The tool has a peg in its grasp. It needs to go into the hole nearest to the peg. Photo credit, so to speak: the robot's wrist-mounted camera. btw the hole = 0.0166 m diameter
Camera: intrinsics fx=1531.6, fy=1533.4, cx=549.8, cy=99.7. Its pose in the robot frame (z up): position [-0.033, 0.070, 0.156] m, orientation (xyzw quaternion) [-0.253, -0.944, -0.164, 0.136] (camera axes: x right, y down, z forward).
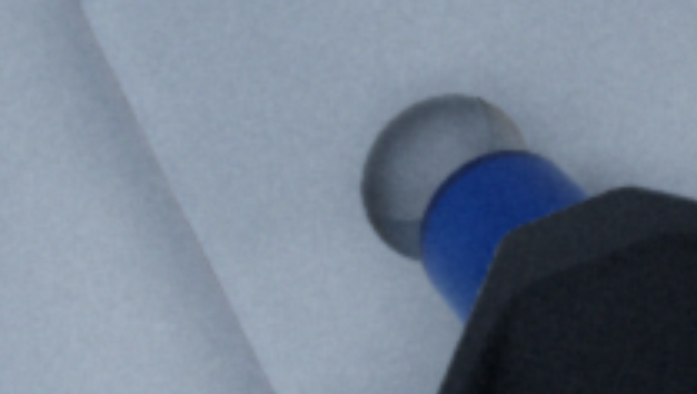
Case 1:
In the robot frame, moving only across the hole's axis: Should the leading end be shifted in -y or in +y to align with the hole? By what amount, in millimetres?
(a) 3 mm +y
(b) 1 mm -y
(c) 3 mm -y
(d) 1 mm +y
c

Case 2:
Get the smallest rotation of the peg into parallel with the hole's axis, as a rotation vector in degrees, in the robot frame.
[3, 0, 0]

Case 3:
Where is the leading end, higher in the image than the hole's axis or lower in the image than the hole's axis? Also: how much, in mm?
3 mm lower

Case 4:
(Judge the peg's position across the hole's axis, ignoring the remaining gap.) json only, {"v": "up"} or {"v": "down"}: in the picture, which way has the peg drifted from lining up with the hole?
{"v": "down"}

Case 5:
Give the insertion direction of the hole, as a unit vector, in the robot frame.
[0.00, 0.00, -1.00]

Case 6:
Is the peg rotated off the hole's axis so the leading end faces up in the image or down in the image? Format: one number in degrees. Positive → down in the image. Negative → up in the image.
-3

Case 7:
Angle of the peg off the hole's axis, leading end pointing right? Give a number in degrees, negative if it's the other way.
-2

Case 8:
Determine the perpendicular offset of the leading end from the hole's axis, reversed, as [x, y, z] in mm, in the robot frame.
[1.0, -3.4, 0.0]

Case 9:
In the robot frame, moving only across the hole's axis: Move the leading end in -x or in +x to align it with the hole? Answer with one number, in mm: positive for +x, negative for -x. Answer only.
1
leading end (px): (500, 230)
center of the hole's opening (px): (448, 181)
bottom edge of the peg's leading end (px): (499, 309)
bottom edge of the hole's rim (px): (450, 263)
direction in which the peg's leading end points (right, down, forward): [-0.37, -0.28, 0.89]
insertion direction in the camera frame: [-0.34, -0.24, 0.91]

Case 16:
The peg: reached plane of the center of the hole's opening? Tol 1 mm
no
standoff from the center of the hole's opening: 8 mm
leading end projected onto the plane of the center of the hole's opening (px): (474, 203)
